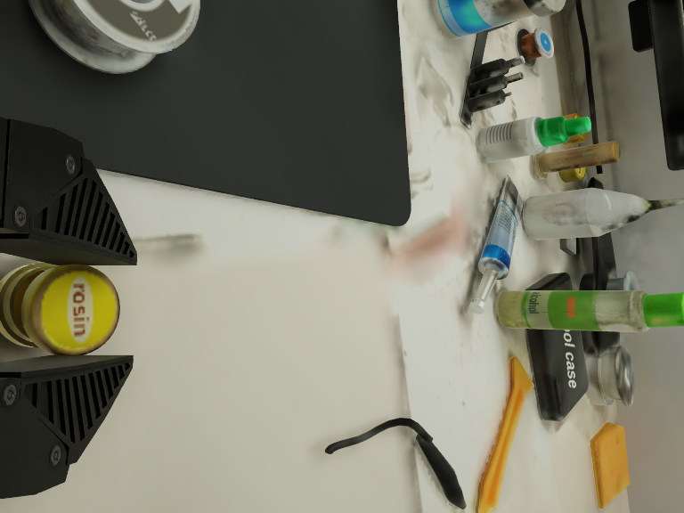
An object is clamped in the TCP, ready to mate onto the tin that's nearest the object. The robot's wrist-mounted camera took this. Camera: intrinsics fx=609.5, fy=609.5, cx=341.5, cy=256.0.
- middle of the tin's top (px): (51, 304)
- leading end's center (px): (67, 309)
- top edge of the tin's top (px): (50, 265)
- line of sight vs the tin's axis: 22°
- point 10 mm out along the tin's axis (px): (63, 303)
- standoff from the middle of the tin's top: 13.0 mm
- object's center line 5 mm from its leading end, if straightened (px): (74, 309)
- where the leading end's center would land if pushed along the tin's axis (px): (52, 310)

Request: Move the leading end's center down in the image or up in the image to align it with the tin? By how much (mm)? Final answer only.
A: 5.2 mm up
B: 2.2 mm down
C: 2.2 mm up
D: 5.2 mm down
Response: C

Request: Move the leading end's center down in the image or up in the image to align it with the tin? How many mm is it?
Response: up, 2.2 mm

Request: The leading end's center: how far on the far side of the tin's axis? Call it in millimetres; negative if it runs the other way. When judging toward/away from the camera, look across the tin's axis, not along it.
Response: 0.2

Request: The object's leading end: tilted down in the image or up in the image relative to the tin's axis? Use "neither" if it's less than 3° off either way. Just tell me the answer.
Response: neither

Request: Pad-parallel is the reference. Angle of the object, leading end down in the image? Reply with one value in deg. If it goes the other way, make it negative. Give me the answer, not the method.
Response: 0

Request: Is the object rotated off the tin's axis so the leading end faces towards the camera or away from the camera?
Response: towards

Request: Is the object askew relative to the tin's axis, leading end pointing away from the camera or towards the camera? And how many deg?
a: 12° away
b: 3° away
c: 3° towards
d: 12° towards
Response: c
